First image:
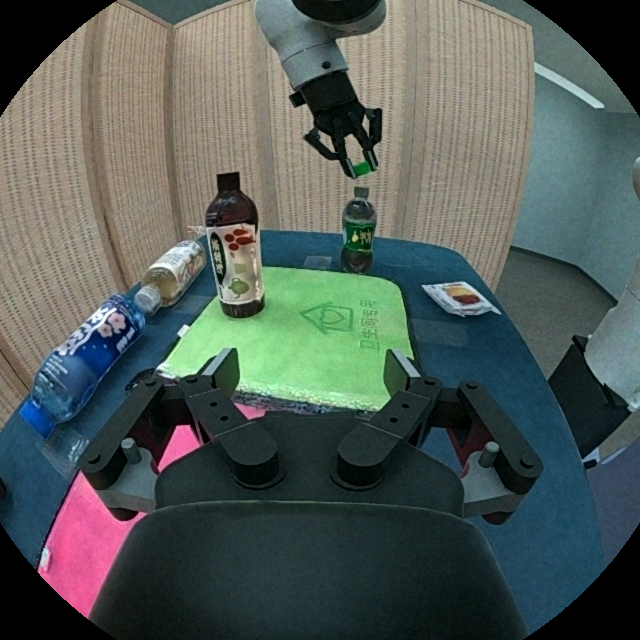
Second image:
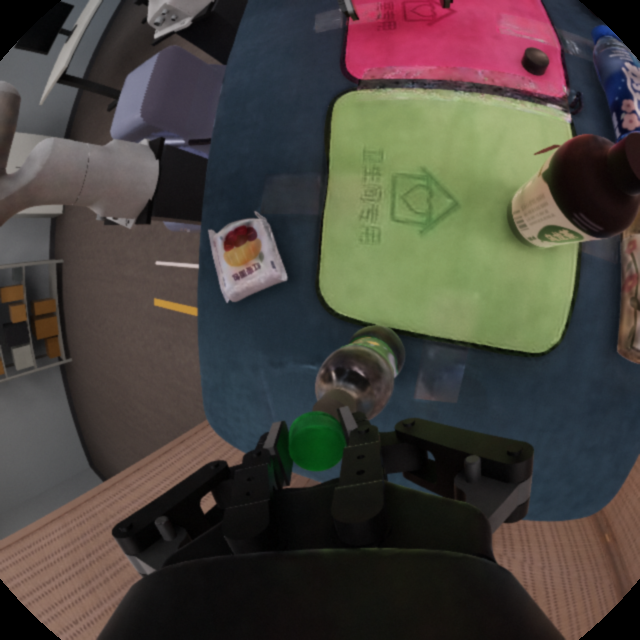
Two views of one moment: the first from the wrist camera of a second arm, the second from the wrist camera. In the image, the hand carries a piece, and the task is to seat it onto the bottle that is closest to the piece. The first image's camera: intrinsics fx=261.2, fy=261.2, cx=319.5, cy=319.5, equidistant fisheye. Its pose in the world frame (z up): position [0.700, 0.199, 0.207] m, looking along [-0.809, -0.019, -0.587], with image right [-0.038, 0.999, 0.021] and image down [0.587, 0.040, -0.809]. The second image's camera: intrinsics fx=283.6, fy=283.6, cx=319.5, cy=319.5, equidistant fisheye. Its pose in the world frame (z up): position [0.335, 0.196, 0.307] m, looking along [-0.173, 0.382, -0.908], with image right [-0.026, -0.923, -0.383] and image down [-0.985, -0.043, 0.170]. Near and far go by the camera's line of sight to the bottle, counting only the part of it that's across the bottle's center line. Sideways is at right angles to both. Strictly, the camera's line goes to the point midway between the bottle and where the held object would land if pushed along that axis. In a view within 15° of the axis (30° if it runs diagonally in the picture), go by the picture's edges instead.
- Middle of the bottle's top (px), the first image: [361, 186]
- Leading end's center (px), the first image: [362, 173]
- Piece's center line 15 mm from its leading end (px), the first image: [359, 165]
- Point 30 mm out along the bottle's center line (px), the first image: [362, 169]
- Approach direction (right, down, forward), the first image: [-0.02, 0.81, 0.59]
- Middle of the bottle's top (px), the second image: [330, 416]
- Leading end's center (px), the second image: [315, 434]
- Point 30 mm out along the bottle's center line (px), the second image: [311, 440]
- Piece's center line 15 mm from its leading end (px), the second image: [317, 448]
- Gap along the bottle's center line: 0.0230 m
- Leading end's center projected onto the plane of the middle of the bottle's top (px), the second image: [330, 416]
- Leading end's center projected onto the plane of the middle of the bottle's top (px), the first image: [362, 186]
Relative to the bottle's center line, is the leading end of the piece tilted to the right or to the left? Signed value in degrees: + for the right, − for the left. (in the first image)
26
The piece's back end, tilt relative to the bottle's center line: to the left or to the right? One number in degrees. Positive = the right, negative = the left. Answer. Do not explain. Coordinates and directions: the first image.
-26
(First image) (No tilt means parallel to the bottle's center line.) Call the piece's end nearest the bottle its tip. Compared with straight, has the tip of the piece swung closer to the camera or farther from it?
farther
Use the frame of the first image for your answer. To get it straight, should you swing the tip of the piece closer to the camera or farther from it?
closer
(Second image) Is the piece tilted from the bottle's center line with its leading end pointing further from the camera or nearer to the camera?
Further
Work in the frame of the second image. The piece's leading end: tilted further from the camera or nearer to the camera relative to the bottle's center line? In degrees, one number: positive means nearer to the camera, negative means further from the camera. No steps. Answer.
-17
